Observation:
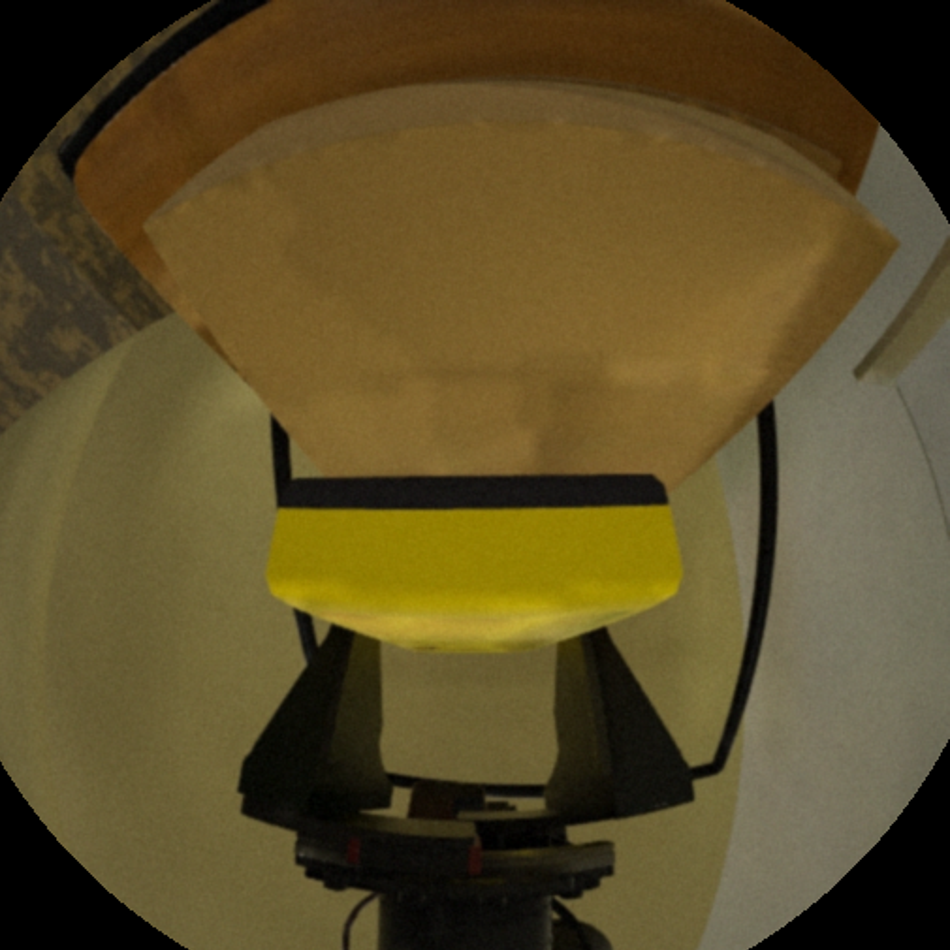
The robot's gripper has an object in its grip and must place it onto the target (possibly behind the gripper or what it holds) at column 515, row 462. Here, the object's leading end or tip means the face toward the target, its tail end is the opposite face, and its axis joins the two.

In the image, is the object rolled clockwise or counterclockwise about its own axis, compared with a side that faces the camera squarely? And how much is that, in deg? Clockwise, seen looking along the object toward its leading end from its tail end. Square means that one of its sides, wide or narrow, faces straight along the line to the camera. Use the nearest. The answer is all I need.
0°

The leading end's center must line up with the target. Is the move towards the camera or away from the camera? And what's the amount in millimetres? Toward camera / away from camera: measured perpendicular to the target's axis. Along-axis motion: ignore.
2.4 mm away

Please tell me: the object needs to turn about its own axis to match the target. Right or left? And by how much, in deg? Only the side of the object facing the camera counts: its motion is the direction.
0°

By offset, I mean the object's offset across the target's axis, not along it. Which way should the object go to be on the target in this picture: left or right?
right

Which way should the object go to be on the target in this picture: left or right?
right

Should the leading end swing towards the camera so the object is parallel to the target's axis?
Yes

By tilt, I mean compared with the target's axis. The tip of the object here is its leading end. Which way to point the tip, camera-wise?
Toward the camera.
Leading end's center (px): (474, 573)
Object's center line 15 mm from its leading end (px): (474, 617)
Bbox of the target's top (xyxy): [167, 124, 874, 537]
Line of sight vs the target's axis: 64°
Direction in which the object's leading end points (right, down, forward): [0.01, -0.88, 0.48]
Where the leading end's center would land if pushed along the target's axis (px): (474, 460)
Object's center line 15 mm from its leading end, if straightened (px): (473, 618)
